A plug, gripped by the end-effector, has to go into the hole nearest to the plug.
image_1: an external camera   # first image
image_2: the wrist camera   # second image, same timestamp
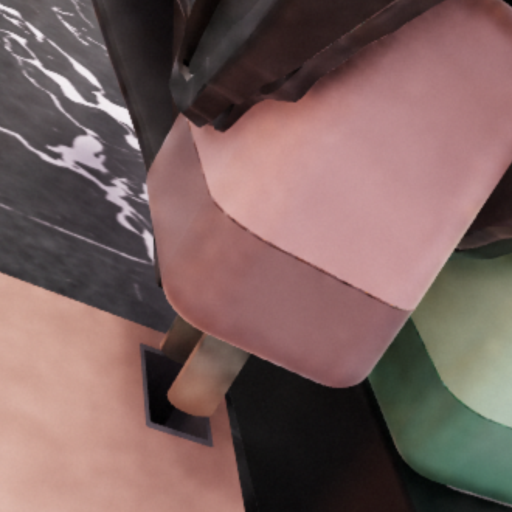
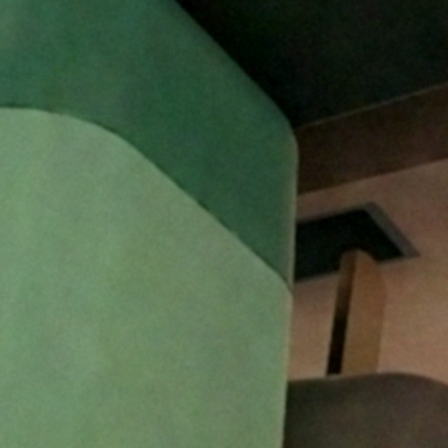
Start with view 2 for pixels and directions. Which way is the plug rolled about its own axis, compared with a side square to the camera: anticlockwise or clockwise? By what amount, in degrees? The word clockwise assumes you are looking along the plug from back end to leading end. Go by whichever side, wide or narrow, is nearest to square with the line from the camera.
anticlockwise, 30°
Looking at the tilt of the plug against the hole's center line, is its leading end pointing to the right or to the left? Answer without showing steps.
right
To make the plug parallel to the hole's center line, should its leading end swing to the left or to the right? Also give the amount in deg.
left, 6°
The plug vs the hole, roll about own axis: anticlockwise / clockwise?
clockwise
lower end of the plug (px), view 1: (181, 384)
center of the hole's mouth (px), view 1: (175, 393)
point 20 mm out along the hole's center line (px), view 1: (245, 276)
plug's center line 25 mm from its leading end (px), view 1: (276, 229)
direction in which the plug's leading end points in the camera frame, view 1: [-0.55, 0.75, 0.37]
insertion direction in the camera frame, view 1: [-0.54, 0.71, 0.46]
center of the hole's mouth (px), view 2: (295, 252)
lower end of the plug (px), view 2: (294, 270)
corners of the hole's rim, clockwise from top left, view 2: (186, 249), (363, 208), (406, 256), (233, 293)
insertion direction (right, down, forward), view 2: [0.06, -0.87, 0.49]
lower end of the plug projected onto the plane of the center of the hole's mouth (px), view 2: (295, 252)
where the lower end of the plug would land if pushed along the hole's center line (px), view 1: (175, 393)
